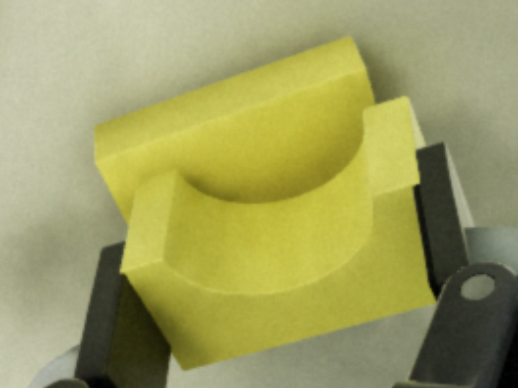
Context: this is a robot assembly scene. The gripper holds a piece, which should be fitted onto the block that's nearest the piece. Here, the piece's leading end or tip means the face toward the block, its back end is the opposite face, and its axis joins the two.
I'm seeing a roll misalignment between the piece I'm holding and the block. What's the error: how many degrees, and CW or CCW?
4.6° CCW
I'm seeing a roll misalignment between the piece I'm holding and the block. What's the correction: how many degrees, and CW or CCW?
4.6° CW
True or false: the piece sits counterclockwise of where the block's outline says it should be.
True.
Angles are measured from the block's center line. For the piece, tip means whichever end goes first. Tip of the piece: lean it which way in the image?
Left
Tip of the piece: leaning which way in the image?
Right
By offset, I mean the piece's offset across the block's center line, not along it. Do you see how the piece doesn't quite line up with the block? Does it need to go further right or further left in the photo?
It needs to go further left.
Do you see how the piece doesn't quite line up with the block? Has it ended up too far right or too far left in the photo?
It's ended up too far right.
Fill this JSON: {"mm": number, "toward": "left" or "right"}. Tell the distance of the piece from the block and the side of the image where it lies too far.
{"mm": 7, "toward": "right"}
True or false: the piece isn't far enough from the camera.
False
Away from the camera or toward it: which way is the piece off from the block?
away
